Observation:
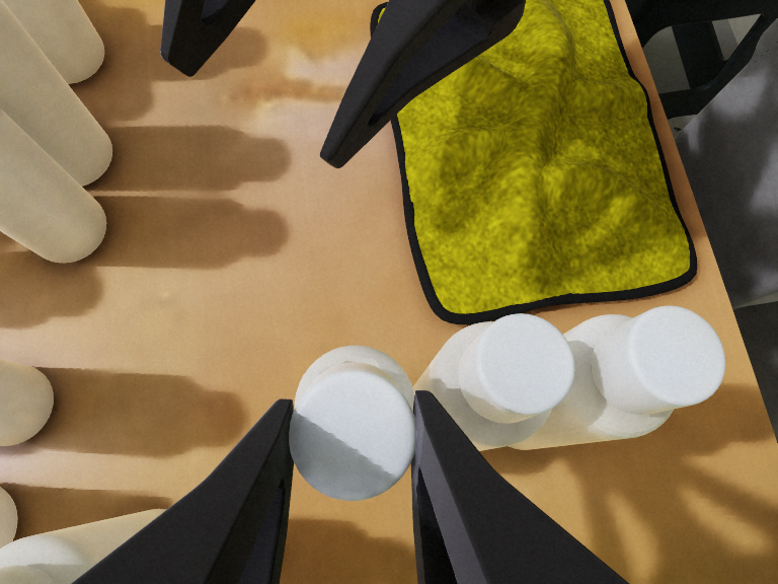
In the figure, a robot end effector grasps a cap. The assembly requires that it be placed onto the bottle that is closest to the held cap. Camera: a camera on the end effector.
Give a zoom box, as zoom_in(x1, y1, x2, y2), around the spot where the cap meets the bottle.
zoom_in(240, 280, 470, 510)
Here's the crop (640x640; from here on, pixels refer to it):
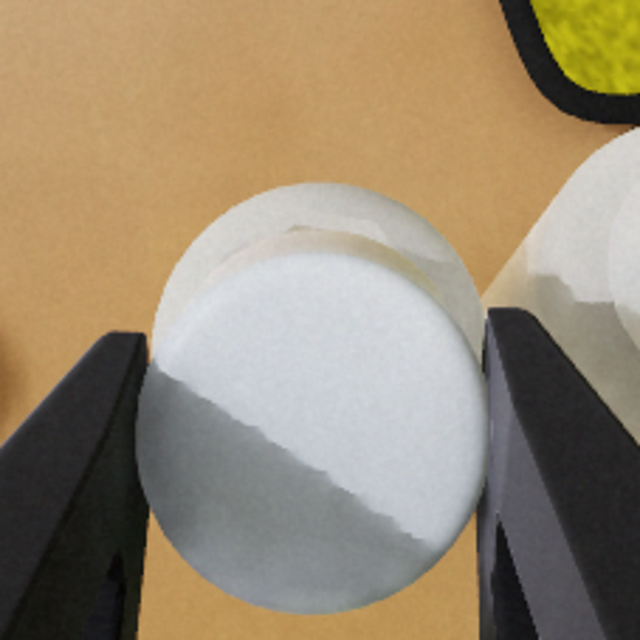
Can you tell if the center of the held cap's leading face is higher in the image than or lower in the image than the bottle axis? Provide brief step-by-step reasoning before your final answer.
Bottom at (317, 381), bottle at (317, 317)
Gap along the axis ≈ 8.8 mm
Pushed straight on, it lands at (318, 388)
Its miss has a component of 71.1 px toward the bottom of the picture
Scale that way ≈ 11.48 px/mm
Offset = 71.1 / 11.48 = 6.2 mm
Answer: lower
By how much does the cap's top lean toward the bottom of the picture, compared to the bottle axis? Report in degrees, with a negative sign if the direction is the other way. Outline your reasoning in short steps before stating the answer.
Bottom at (317, 381)
20 mm back along its center line: (315, 427)
If it were straight, that would be at (314, 364)
The difference has a component of 63.4 px toward the bottom of the picture
At about 14.65 px/mm, that's 63.4 / 14.65 = 4.3 mm
Its top leans asin(4.3 / 20) = 12° that way, so its bottom points toward the top of the picture
Answer: 12
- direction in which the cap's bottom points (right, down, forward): [-0.05, 0.06, 1.00]
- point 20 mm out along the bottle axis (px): (314, 290)
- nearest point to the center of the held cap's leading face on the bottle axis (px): (316, 306)
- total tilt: 13°
